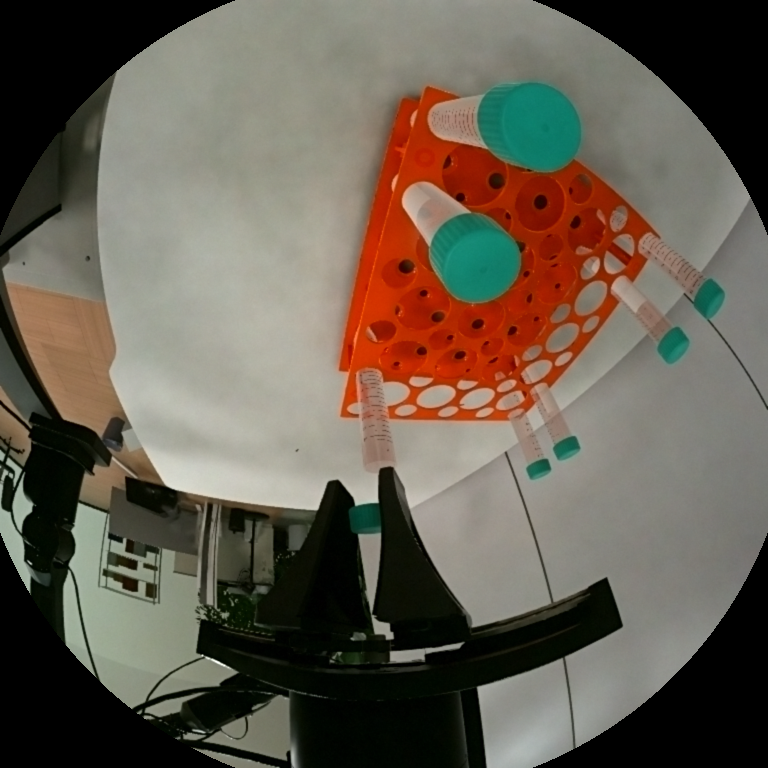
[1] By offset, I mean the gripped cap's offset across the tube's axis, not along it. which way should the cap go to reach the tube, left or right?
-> right
